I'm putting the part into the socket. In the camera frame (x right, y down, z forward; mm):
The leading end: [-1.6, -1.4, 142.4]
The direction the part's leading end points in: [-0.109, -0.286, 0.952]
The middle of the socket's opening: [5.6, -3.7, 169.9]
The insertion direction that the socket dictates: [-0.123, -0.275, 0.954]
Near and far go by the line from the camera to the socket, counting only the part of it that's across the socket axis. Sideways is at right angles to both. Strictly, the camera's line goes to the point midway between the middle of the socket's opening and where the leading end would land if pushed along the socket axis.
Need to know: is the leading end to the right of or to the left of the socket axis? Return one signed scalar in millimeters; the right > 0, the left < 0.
-7.0
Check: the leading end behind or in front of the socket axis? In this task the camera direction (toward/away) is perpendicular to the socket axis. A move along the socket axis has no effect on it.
in front
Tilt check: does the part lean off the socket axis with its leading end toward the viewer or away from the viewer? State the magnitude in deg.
0°
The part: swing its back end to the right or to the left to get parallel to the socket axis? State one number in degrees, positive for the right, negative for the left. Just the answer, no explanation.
1
